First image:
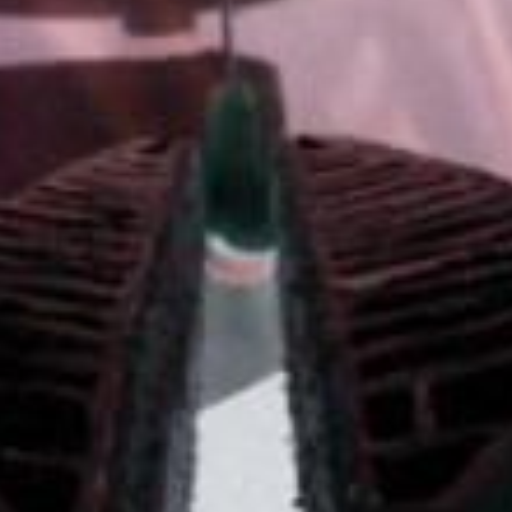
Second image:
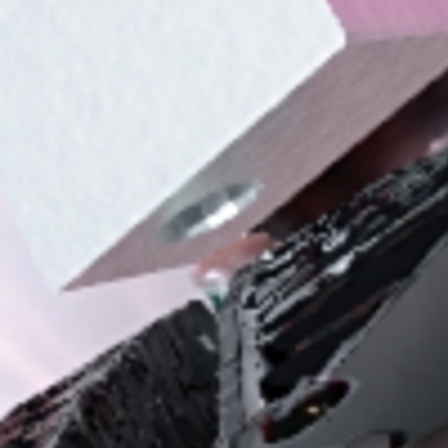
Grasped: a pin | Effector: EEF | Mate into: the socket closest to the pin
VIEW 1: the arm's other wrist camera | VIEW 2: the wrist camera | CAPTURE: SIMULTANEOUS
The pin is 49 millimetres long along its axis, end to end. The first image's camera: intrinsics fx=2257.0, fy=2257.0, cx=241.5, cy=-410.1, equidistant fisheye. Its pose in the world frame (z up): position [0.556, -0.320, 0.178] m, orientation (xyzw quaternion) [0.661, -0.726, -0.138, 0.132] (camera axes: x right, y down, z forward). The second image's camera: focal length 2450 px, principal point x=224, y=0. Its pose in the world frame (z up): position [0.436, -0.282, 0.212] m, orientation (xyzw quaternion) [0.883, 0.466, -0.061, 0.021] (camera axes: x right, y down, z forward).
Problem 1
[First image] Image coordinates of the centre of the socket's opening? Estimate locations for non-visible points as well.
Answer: x=234, y=299
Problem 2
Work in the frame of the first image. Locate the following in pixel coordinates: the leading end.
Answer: x=241, y=251
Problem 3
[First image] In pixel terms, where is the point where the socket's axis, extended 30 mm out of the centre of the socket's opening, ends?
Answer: x=222, y=65
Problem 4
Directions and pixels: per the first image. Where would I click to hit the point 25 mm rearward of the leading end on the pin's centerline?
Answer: x=227, y=47
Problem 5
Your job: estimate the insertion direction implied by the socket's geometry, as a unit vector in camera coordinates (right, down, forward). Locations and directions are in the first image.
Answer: [0.03, 0.80, 0.59]
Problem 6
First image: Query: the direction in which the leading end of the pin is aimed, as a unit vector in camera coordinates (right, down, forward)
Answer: [0.04, 0.82, 0.57]
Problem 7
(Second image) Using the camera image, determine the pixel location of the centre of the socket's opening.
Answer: x=209, y=211
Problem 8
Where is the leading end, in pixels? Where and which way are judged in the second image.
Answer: x=228, y=255
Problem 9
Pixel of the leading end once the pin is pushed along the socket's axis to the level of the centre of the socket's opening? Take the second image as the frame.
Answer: x=210, y=222
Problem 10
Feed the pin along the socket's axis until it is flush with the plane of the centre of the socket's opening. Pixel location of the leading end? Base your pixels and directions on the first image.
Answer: x=242, y=271
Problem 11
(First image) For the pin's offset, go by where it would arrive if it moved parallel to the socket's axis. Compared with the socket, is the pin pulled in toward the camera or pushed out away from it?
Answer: Pushed out
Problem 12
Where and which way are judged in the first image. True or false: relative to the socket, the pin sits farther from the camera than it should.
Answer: True
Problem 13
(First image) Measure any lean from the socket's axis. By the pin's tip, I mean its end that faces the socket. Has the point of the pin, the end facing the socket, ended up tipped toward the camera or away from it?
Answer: Toward the camera
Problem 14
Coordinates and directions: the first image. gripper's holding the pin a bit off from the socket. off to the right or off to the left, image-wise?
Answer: to the right
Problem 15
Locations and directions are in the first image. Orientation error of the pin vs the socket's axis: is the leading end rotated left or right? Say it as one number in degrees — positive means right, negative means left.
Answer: 0.9
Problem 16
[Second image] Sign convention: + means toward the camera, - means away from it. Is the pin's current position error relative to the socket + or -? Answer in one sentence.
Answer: The error is -.
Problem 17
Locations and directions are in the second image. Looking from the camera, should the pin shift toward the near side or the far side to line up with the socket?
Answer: Near side
